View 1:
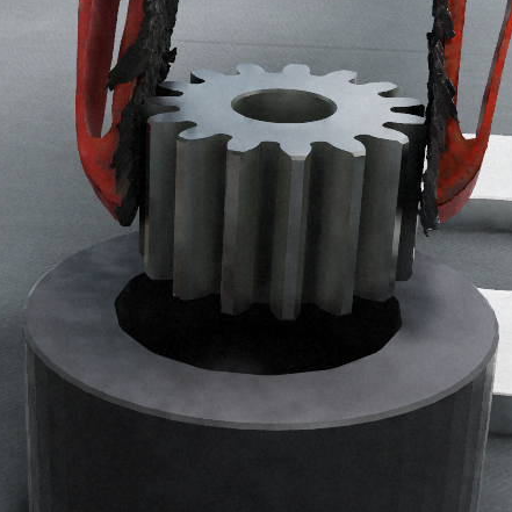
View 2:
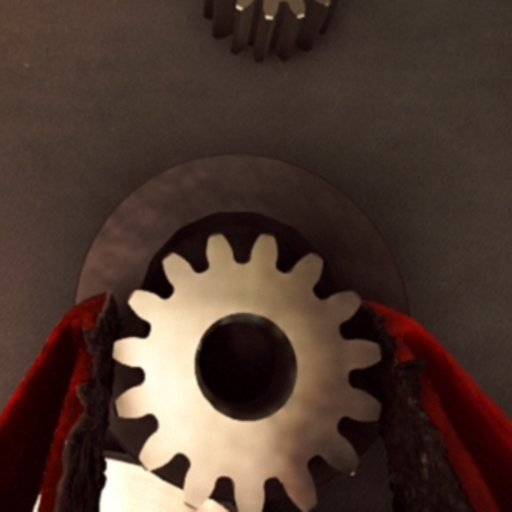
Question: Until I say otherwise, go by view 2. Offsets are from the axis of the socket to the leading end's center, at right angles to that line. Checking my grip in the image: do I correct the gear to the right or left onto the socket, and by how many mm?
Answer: Right, 1.4 mm

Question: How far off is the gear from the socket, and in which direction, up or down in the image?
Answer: 10.0 mm down

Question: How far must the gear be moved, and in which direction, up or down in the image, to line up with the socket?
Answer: 10.0 mm up
